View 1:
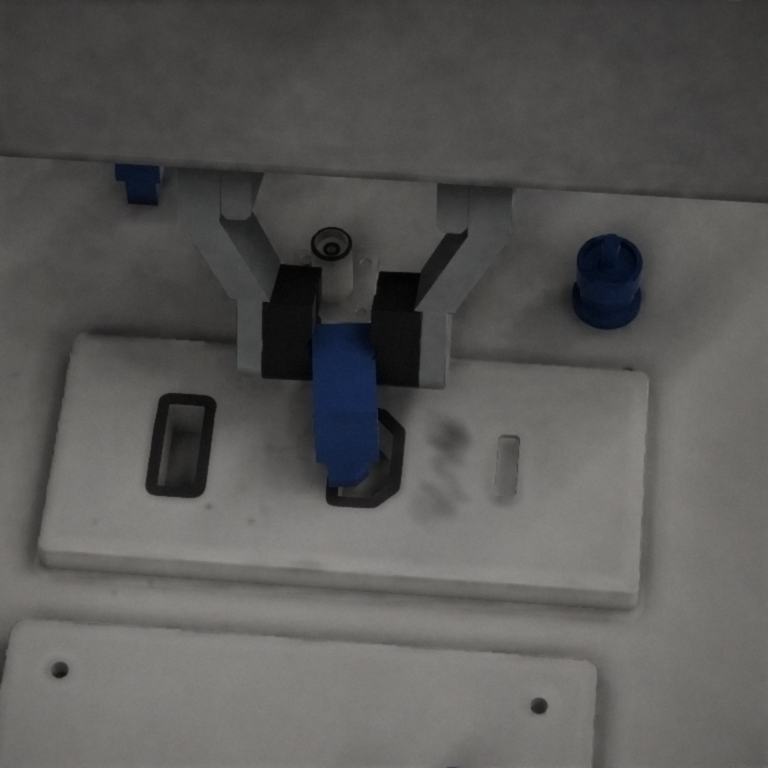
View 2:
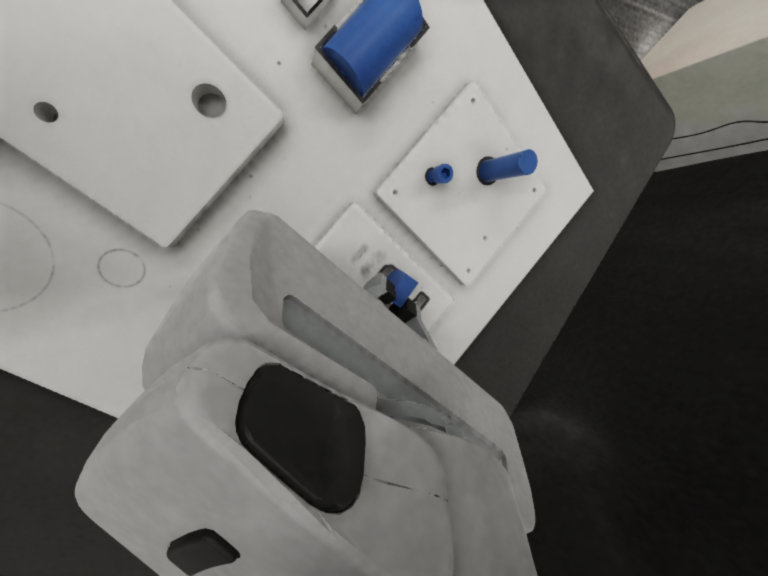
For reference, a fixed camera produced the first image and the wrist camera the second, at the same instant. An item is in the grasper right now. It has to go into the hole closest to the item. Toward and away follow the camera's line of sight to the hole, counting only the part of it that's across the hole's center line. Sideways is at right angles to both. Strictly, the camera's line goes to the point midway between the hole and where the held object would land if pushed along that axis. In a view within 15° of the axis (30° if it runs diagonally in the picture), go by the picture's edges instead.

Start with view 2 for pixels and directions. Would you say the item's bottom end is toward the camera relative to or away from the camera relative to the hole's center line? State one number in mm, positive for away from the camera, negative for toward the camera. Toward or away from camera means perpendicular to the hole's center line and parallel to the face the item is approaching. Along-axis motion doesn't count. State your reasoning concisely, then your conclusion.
View 2: leading end at (390, 281), hole at (385, 278)
View 1: leading end at (348, 449), hole at (366, 456)
Let g be the gap along the axis, d the offset away from view 2's camera, and s the offset downward in view 2
s ≈ 0.1 mm
In view 2 it looks 4.6 mm out along the axis: 0.38 g + 0.92 d = 4.6
In view 1 it looks 1.5 mm out along the axis: 0.52 g - 0.08 d + 0.85 s = 1.5
Solving: g = 3.3 mm, d = 3.6 mm
Answer: 3.6

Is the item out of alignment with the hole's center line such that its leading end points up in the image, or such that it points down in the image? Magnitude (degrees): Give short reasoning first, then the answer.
Leading end at (390, 281)
20 mm back along its center line: (399, 288)
If it were straight, that would be at (400, 286)
The difference has a component of 1.9 px down in the image
At about 1.44 px/mm, that's 1.9 / 1.44 = 1.3 mm
Its back end leans asin(1.3 / 20) = 4° that way, so its leading end points up in the image
Answer: Up, 4°
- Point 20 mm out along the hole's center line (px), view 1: (364, 402)
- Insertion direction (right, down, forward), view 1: [0.01, 0.54, 0.84]
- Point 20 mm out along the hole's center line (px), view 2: (394, 283)
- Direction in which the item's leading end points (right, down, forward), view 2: [-0.29, -0.27, 0.92]
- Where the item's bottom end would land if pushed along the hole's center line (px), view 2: (388, 280)
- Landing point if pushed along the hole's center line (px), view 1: (348, 458)
